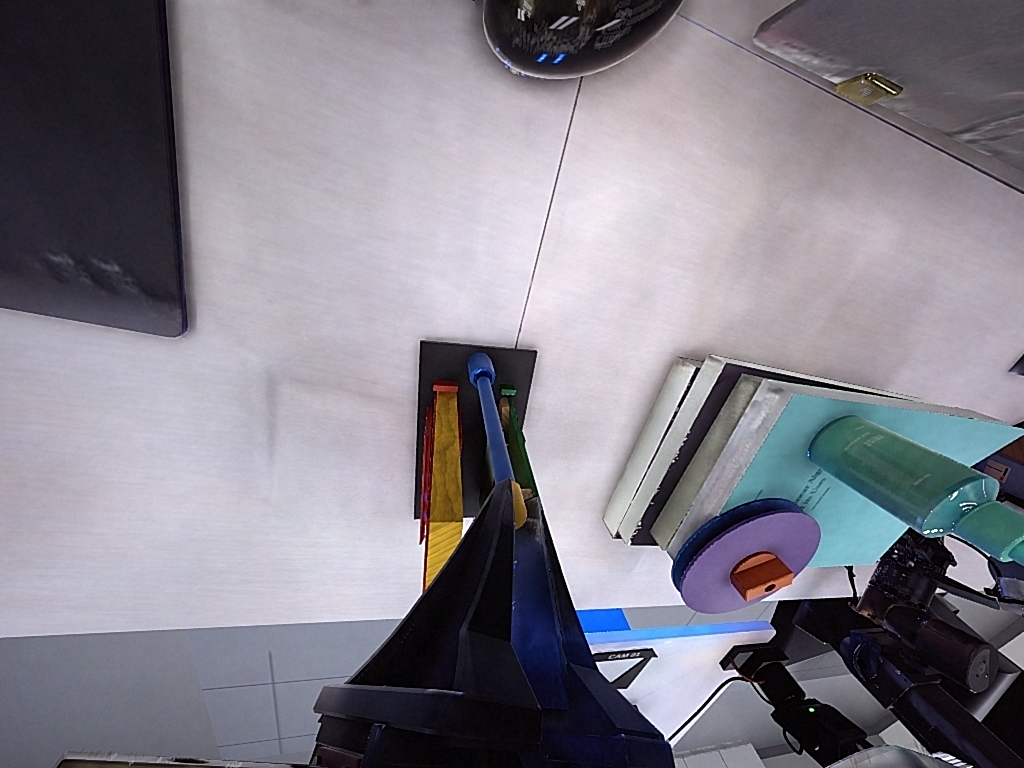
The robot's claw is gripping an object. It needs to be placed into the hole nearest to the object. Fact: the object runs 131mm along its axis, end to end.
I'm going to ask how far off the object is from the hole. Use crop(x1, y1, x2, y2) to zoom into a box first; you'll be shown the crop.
crop(440, 330, 540, 430)
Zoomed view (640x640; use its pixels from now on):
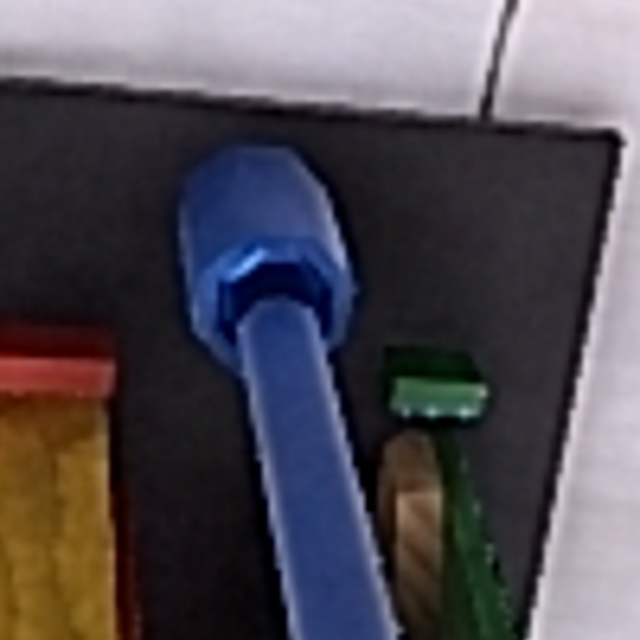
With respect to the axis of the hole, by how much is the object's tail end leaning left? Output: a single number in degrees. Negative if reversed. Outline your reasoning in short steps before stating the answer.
Leading end at (276, 322)
50 mm back along its center line: (325, 550)
If it were straight, that would be at (327, 543)
The difference has a component of 3.8 px left
At about 10.48 px/mm, that's 3.8 / 10.48 = 0.4 mm
Its tail end leans asin(0.4 / 50) = 0° that way
Answer: 0
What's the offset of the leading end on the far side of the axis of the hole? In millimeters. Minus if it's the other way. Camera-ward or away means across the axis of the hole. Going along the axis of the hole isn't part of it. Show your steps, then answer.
Leading end at (276, 322), hole at (274, 307)
Gap along the axis ≈ 0.3 mm
Pushed straight in, it lands at (276, 321)
Its miss has a component of 14.0 px away from the camera
Scale that way ≈ 7.73 px/mm
Offset = 14.0 / 7.73 = 1.8 mm
Answer: 1.8
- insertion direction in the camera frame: [-0.18, -0.43, 0.88]
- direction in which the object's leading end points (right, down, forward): [-0.17, -0.45, 0.88]
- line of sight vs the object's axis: 27°
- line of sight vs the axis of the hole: 25°
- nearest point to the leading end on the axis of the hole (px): (274, 308)
